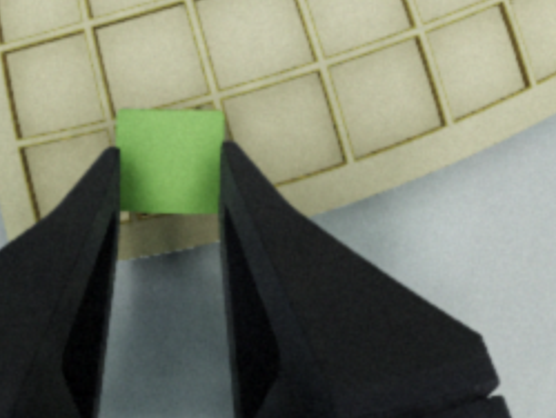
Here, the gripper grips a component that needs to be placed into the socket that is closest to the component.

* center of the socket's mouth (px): [175, 162]
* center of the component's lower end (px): [170, 160]
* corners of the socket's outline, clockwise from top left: [115, 127], [211, 102], [237, 196], [139, 219]
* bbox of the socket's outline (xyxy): [115, 102, 237, 219]
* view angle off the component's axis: 10°
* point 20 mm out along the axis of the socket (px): [162, 171]
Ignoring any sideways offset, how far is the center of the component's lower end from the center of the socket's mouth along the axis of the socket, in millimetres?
Can't tell exactly from nearly end-on: about 1 to 15 mm. A side view would settle it.
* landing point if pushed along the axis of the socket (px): [177, 156]
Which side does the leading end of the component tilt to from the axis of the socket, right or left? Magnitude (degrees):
Unclear from this view: probably between 16° left and 16° right. I'd look again from closer, or from another side.
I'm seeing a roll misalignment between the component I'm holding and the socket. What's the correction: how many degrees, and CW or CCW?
16° CCW
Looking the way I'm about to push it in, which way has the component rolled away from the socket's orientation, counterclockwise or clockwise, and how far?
Clockwise, 16°.
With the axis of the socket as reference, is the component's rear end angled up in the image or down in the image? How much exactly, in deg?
Hard to tell from this view: somewhere between 7° up and 24° down. A closer look or another angle would help.
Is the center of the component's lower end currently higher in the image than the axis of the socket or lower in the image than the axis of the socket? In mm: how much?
higher, 1.7 mm
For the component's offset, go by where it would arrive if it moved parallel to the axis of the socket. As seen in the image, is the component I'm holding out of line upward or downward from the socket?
upward
